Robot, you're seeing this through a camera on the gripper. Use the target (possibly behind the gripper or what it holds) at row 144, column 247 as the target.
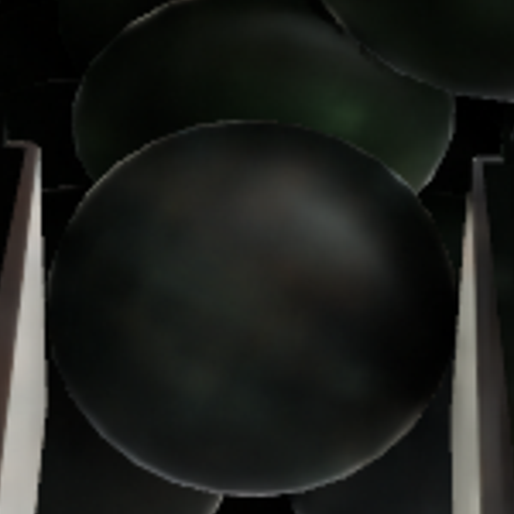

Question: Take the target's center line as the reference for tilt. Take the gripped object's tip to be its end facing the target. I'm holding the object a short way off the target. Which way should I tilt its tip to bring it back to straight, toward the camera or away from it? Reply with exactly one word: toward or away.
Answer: toward
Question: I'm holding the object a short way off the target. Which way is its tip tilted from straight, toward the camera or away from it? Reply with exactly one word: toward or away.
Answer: away
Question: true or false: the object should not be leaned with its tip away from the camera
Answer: true
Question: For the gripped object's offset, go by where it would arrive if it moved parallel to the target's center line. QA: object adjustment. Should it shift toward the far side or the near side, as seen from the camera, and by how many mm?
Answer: Near side, 2.0 mm
